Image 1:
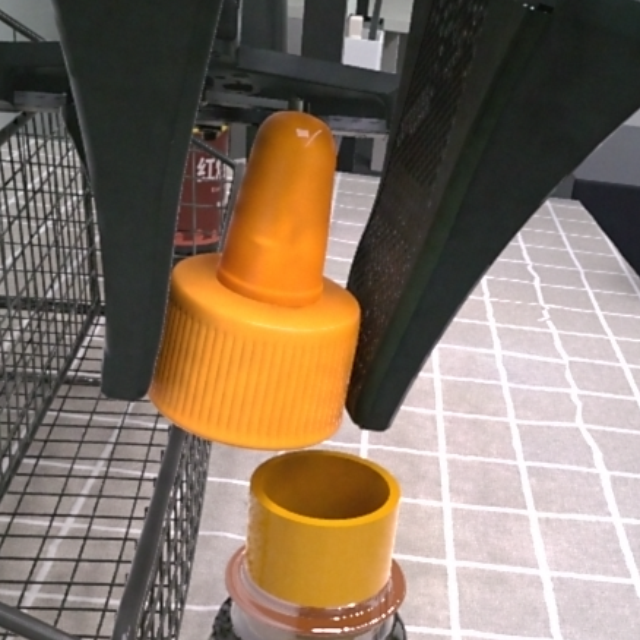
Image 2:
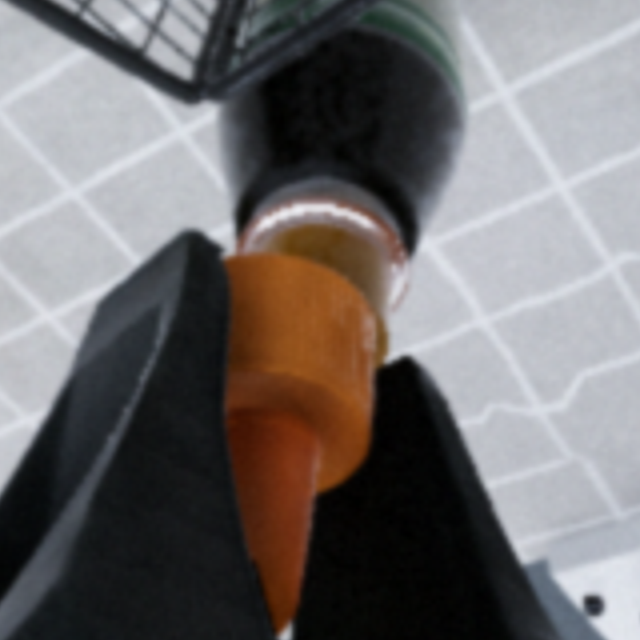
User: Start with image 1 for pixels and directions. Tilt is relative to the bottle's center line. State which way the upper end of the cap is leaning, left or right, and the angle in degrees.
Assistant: Right, 7 degrees
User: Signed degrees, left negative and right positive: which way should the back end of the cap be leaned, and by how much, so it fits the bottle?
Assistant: -7°
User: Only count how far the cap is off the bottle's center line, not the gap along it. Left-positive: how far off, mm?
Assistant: 14.0 mm
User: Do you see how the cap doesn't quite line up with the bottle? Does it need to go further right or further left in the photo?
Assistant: It needs to go further right.
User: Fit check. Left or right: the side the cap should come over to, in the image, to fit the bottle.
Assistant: Right
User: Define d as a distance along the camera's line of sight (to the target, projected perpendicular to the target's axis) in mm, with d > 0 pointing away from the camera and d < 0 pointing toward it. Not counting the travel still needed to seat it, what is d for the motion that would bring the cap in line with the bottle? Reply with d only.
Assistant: -3.5
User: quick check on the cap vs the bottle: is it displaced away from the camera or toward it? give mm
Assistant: away from the camera, 3.5 mm
